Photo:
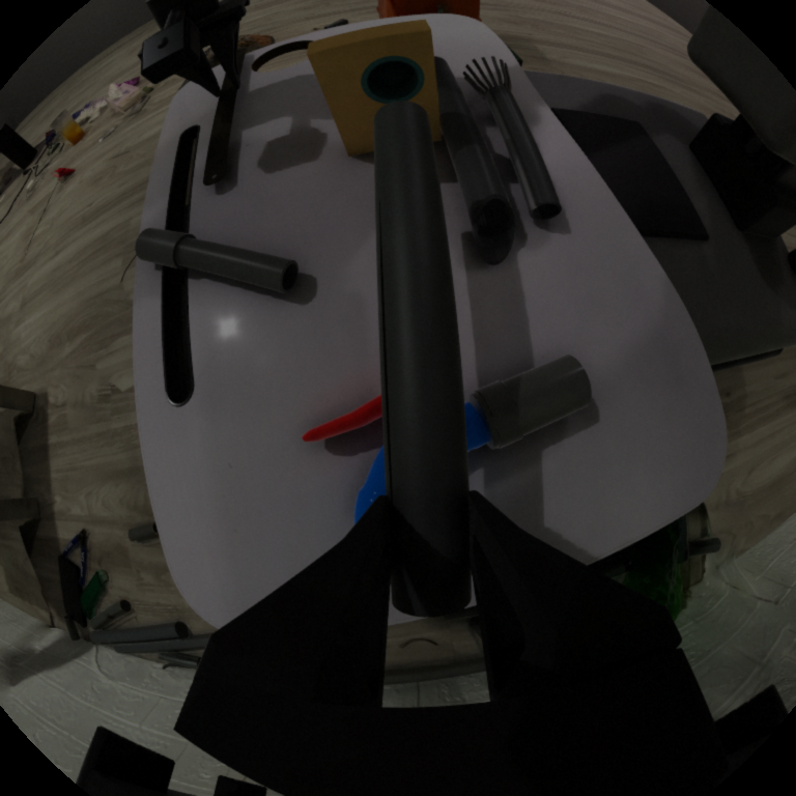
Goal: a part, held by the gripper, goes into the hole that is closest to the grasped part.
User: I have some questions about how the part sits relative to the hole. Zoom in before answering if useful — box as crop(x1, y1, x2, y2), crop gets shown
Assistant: crop(250, 0, 570, 320)
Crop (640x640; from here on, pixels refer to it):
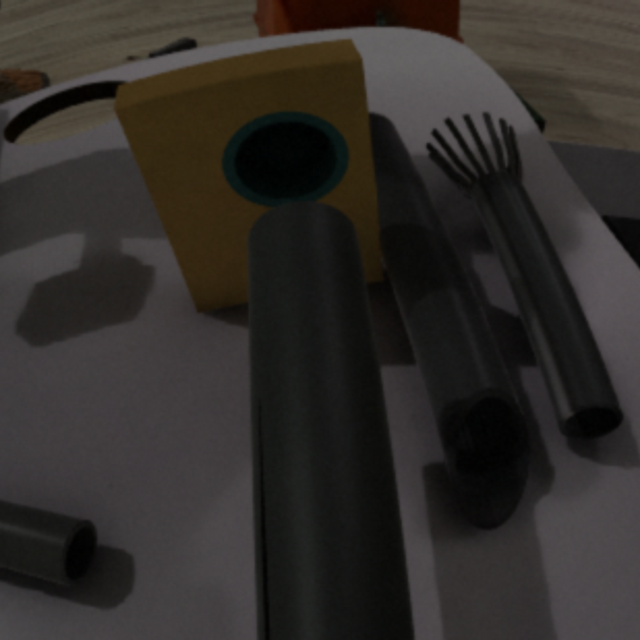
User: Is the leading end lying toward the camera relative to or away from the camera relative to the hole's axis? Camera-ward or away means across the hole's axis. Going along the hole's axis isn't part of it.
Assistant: Toward
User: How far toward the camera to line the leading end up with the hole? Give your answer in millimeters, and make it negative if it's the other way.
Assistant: -7.6
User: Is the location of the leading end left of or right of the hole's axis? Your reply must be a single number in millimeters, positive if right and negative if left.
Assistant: -0.4
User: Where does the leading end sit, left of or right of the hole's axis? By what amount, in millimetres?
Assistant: Left, 0.4 mm
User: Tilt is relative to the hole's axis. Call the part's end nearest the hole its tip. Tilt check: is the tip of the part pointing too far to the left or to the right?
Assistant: right
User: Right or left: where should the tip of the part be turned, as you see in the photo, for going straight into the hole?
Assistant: left
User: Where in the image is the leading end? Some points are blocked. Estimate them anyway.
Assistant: (302, 241)
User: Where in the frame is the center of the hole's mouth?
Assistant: (285, 161)
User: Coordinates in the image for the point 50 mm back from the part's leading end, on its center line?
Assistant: (315, 375)
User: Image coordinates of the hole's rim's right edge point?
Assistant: (336, 153)
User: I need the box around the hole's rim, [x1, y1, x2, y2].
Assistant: [234, 121, 336, 198]
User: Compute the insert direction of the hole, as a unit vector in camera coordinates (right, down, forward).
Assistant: [-0.11, -0.98, 0.14]
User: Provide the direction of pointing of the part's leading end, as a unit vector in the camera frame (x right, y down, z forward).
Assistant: [-0.05, -0.99, 0.13]
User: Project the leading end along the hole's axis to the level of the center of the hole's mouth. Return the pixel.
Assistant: (280, 143)
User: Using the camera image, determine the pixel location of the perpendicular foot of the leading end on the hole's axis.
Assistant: (308, 262)
